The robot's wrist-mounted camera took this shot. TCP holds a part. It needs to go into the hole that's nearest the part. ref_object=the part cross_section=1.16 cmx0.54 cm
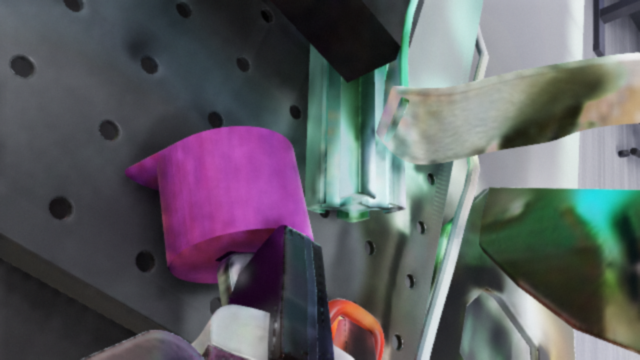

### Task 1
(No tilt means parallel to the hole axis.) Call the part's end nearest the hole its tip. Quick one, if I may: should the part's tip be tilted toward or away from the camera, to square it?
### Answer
Away
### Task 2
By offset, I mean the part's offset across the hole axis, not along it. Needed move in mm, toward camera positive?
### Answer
-6.0 mm
